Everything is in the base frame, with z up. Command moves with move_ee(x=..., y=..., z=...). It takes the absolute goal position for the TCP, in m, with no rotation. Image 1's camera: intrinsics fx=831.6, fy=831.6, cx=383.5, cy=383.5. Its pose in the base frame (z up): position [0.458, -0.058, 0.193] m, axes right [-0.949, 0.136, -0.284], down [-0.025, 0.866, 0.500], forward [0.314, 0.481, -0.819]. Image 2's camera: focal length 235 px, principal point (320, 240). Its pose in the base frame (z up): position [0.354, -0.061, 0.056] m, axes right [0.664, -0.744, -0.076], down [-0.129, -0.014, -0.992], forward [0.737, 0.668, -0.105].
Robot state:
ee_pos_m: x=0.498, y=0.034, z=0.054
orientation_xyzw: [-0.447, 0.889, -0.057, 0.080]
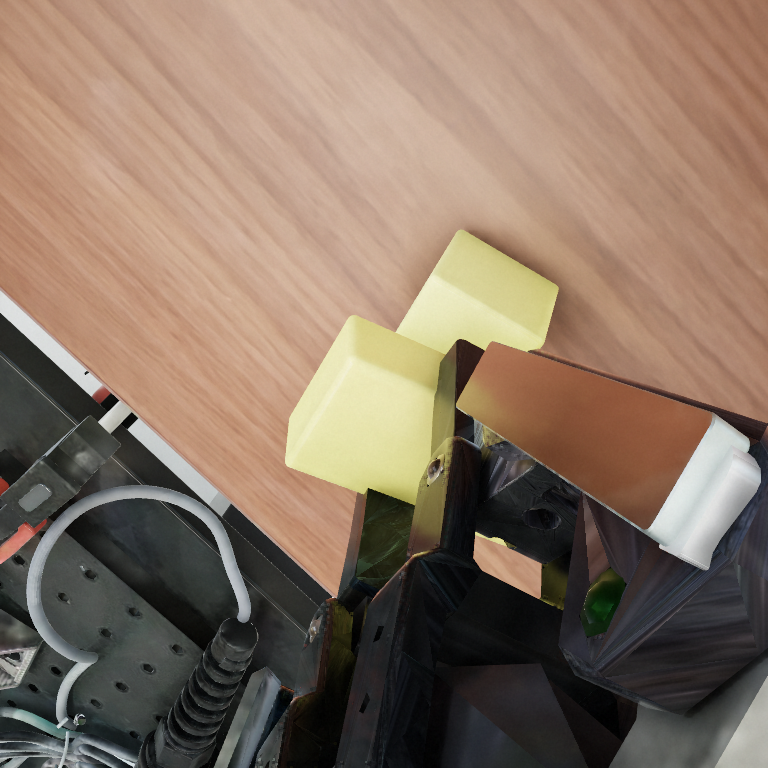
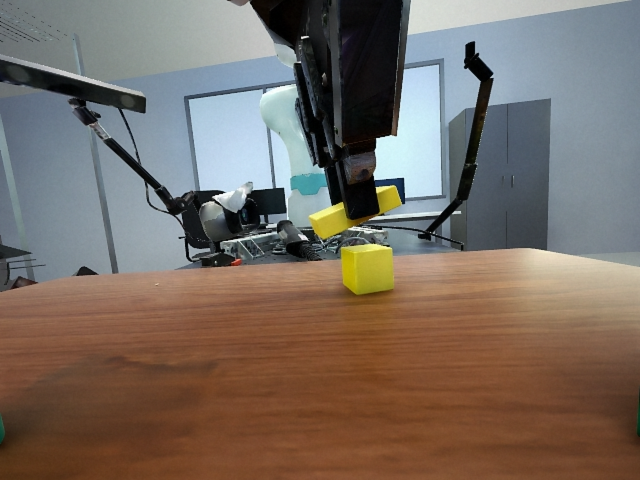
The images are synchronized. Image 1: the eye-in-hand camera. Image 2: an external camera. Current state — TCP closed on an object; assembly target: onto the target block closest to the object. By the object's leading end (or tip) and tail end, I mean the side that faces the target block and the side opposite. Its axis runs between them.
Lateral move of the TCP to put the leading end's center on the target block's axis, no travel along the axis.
move_ee(x=0.500, y=0.029, z=0.054)
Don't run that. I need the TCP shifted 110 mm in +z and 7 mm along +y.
move_ee(x=0.498, y=0.041, z=0.164)
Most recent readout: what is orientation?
[-0.447, 0.889, -0.057, 0.080]
